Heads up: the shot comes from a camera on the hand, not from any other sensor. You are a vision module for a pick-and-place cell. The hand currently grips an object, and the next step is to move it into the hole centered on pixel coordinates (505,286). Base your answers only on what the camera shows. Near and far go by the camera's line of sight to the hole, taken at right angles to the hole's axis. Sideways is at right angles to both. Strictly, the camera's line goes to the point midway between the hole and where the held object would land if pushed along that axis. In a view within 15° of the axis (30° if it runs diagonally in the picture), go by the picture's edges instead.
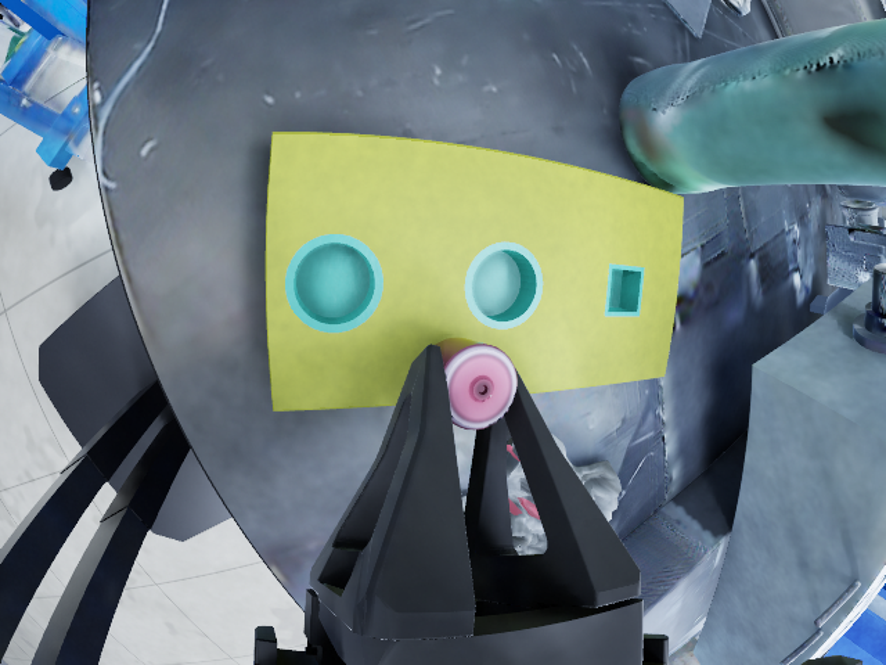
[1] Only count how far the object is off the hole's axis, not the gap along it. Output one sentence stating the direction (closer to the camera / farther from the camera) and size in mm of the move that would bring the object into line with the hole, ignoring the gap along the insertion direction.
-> Move it 8 mm farther from the camera.
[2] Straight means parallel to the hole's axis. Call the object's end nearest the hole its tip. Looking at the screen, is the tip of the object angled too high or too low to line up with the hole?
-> Too low
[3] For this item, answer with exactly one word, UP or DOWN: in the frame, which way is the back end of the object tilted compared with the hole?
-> UP
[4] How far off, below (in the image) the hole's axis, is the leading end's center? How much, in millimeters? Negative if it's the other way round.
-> 36
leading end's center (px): (455,375)
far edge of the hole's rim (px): (532,302)
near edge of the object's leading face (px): (421,361)
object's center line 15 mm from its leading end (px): (474,385)
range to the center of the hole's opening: 14.4 cm
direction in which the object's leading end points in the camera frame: [-0.34, -0.09, 0.93]
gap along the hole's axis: 12 mm
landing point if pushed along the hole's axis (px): (444,365)
